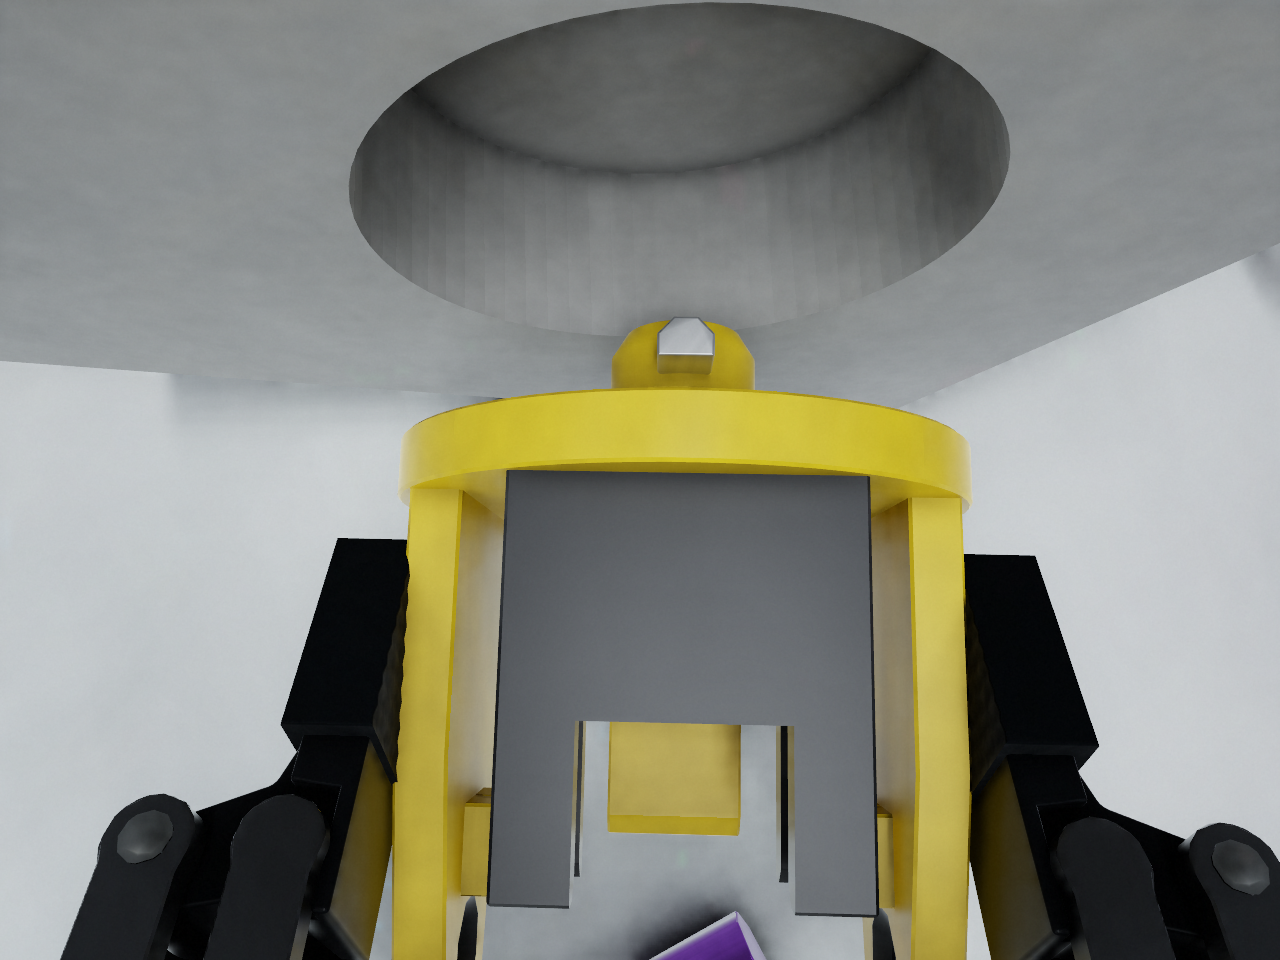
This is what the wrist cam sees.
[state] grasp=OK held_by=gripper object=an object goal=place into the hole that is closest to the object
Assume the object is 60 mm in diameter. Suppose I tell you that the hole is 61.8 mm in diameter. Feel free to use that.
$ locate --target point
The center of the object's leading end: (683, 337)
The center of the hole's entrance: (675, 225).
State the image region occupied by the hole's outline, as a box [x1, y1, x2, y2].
[351, 4, 1010, 336]
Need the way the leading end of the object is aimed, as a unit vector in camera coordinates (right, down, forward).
[0.02, -0.99, 0.17]
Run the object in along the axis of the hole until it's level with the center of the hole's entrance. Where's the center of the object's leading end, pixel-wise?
(680, 283)
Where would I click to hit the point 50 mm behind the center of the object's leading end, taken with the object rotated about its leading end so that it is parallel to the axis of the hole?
(707, 802)
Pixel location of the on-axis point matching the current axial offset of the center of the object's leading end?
(679, 286)
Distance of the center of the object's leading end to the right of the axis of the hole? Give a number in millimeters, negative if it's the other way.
+0.2
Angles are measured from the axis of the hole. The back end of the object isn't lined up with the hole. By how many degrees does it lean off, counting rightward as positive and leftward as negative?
-4°
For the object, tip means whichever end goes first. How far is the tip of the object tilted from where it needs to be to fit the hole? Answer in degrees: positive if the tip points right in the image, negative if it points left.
+4°
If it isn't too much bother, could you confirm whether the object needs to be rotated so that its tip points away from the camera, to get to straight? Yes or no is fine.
Yes
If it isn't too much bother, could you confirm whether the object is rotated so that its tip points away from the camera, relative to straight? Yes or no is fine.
No
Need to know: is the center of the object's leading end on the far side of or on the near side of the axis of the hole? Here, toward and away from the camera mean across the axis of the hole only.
far side
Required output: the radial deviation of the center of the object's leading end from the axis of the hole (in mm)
14.2 mm
